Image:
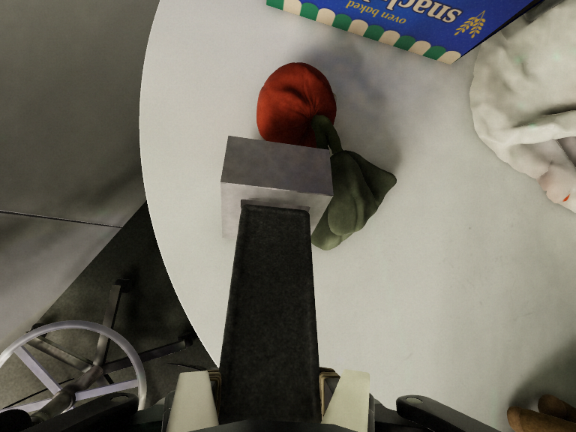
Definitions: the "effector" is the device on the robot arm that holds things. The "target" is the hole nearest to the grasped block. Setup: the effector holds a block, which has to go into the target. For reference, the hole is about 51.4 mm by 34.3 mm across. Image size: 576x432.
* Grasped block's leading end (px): (273, 219)
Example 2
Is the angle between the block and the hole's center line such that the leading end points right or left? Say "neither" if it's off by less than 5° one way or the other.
neither
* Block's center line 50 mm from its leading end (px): (271, 281)
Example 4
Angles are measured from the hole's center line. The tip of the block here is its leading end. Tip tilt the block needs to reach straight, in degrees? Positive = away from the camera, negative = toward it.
-8°
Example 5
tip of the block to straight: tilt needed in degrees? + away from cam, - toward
-8°
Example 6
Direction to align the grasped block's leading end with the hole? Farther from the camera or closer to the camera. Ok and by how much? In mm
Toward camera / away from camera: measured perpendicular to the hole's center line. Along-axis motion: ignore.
Farther, 3 mm
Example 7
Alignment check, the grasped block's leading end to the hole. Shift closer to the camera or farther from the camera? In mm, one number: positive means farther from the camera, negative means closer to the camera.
3
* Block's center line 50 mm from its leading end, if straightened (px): (271, 285)
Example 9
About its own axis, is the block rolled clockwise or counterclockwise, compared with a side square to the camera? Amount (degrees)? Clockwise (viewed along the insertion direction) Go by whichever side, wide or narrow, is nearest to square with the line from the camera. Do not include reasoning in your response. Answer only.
Clockwise, 6°
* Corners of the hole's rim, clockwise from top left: (240, 199), (311, 206), (301, 228), (239, 222)
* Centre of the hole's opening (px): (273, 215)
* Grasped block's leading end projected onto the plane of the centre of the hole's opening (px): (274, 212)
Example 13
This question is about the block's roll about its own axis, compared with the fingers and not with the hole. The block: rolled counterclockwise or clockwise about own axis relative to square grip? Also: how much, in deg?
Clockwise, 6°
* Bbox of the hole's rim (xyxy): [239, 199, 311, 228]
